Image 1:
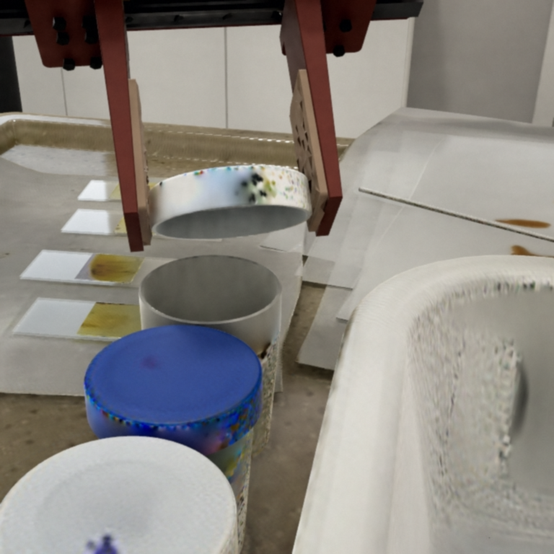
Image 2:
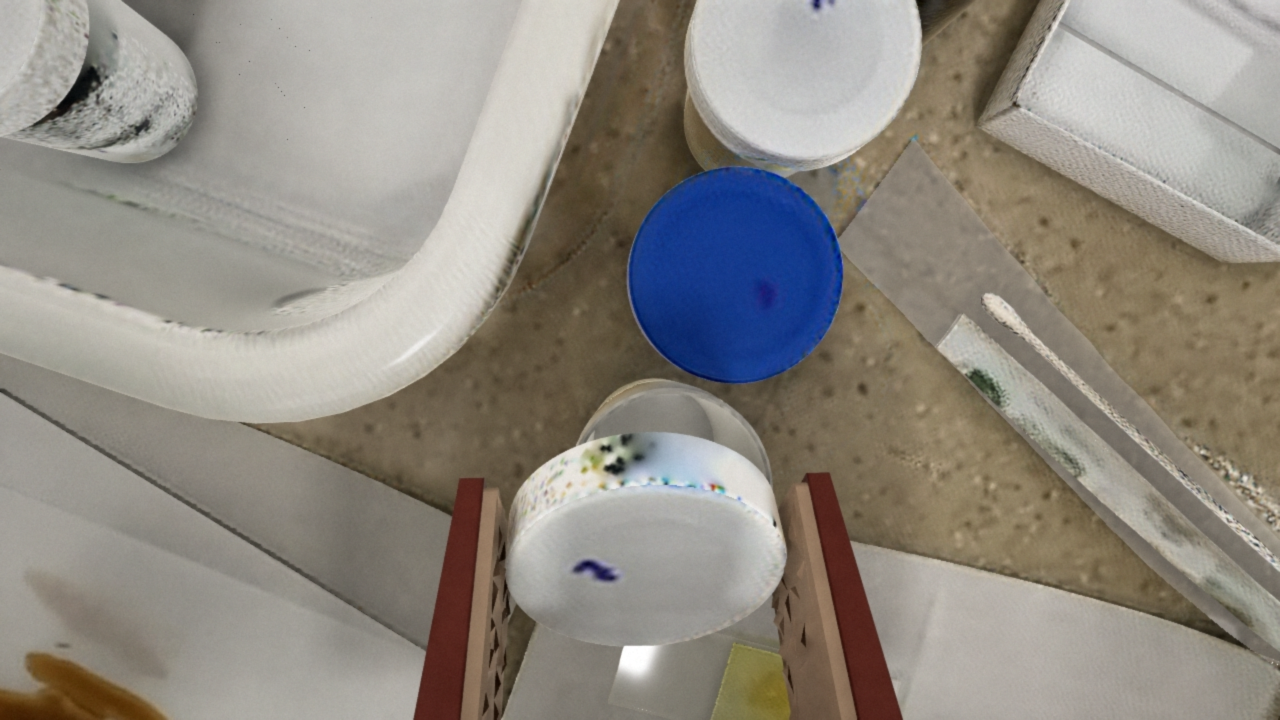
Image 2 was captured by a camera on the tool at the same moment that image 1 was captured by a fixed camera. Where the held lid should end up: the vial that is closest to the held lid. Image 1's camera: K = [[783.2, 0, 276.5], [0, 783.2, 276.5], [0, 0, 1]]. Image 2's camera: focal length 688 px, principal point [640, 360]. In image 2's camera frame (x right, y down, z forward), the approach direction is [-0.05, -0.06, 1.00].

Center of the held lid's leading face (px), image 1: [231, 223]
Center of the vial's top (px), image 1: [210, 285]
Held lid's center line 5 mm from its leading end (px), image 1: [230, 205]
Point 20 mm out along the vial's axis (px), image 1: [208, 218]
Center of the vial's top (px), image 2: [670, 491]
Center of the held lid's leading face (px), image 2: [643, 523]
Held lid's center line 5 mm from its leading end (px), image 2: [645, 549]
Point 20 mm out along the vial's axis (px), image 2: [682, 522]
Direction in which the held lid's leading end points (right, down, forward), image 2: [-0.06, -0.64, 0.77]
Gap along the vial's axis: 17.9 mm
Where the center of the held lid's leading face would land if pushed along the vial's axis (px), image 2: [638, 495]
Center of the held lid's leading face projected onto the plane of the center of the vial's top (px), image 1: [232, 283]

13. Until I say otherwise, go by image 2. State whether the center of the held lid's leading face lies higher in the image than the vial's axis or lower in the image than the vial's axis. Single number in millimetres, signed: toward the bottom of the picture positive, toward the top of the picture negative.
0.7

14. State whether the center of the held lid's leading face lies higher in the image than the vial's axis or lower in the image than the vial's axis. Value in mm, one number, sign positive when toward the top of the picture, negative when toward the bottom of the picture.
-0.7

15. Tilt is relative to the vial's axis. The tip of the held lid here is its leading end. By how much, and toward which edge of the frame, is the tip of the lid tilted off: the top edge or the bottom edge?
36° toward the top edge

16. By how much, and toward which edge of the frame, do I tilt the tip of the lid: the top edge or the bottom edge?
36° toward the bottom edge

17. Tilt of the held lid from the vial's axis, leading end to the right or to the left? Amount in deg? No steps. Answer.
1 deg left

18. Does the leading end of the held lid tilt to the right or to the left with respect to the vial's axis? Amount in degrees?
1 deg left

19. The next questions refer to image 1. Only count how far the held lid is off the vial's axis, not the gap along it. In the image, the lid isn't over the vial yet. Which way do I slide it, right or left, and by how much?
Left, 6.0 mm
